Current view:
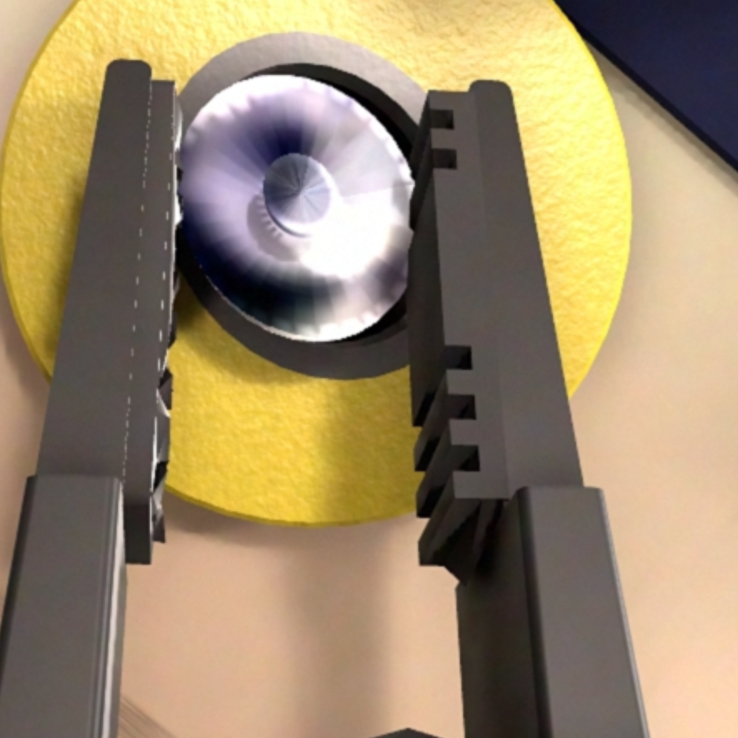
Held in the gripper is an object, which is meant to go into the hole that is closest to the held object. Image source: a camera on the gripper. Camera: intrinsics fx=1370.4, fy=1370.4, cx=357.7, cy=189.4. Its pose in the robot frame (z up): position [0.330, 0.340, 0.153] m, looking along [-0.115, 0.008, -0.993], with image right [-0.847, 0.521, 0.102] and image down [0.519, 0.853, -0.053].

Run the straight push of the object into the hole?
Not yet. Move the object 2.8 mm right. Then push it straight in.
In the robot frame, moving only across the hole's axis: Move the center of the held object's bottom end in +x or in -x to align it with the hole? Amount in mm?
-x, 3.2 mm
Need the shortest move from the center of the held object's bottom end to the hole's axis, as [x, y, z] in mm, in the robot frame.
[-3.2, 0.1, 0.0]
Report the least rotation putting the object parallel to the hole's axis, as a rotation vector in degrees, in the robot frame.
[-1, 1, 0]
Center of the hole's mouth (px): x=321, y=205
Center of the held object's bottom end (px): x=298, y=218
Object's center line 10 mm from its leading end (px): x=305, y=212
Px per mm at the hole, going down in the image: 9.8
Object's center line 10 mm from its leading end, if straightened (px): x=305, y=214
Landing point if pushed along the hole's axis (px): x=294, y=220
